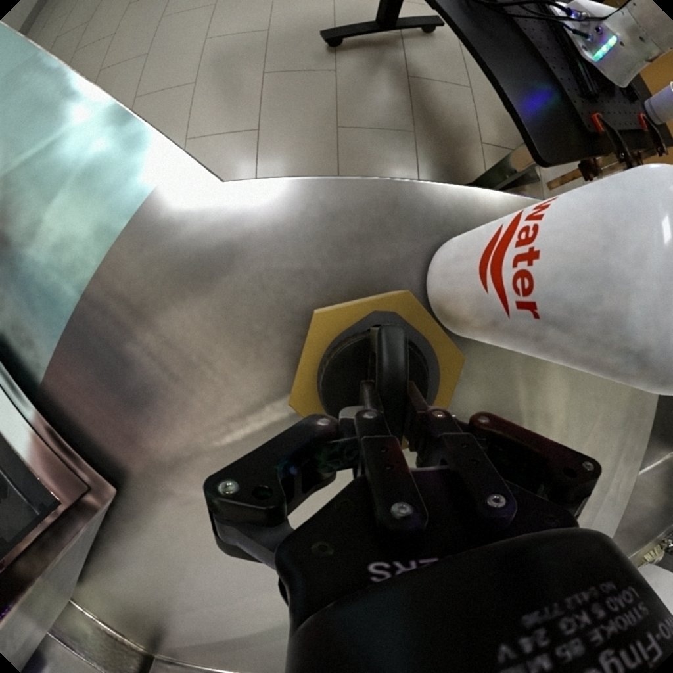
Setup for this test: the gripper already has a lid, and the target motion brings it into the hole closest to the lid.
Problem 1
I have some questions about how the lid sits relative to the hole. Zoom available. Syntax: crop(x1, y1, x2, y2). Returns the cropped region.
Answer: crop(260, 280, 470, 490)
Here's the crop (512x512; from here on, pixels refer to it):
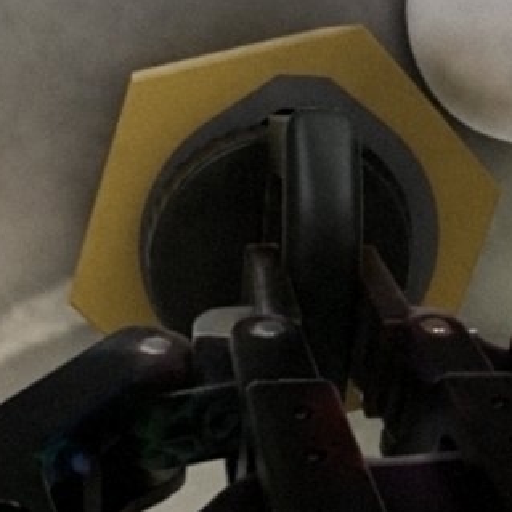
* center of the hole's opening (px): (293, 247)
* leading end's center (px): (270, 245)
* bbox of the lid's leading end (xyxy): [146, 122, 389, 359]
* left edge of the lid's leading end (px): (145, 247)
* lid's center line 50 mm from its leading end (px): (305, 306)
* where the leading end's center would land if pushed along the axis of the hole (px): (270, 245)
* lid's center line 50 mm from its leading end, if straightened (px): (308, 303)
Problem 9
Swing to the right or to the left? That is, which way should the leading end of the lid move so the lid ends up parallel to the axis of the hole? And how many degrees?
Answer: left, 1 degree
